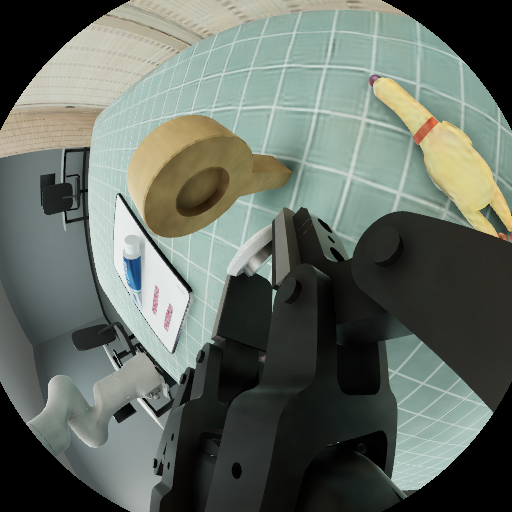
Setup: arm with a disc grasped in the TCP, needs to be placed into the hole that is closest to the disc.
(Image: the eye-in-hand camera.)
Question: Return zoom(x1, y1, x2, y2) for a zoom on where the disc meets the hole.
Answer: zoom(90, 100, 280, 290)
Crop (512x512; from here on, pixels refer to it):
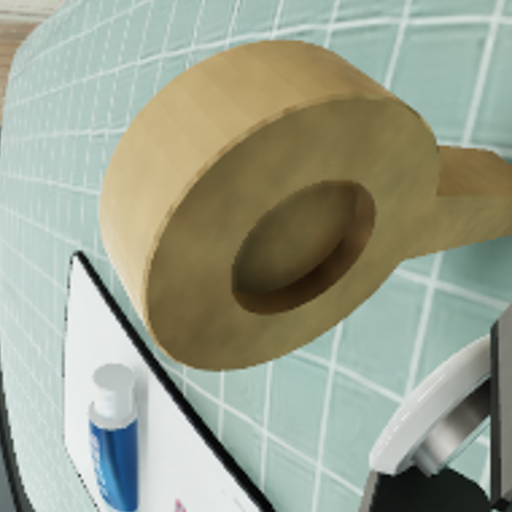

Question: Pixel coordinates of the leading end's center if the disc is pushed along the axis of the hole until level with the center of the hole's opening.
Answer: (301, 239)

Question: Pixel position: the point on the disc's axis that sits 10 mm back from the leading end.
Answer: (472, 431)

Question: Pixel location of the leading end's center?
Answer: (426, 384)

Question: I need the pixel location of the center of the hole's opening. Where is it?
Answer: (306, 251)

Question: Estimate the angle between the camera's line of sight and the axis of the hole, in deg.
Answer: 55°

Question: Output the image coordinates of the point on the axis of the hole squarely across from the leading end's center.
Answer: (428, 391)

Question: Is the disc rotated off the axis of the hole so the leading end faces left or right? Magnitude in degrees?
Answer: left, 3°

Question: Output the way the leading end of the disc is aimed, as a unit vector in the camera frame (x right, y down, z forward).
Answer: [-0.69, -0.71, 0.11]

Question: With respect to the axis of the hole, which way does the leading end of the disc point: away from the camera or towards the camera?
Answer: towards

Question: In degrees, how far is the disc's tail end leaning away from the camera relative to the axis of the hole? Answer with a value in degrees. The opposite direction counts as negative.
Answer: 5

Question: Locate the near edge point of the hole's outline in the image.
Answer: (270, 209)

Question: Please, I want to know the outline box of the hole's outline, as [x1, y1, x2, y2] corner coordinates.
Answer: [230, 180, 375, 314]

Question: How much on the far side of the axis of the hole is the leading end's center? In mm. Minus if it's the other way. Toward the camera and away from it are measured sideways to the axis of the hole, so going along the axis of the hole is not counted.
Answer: -4

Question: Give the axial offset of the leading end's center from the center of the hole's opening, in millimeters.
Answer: 36 mm

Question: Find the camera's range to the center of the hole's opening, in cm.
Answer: 10.0 cm
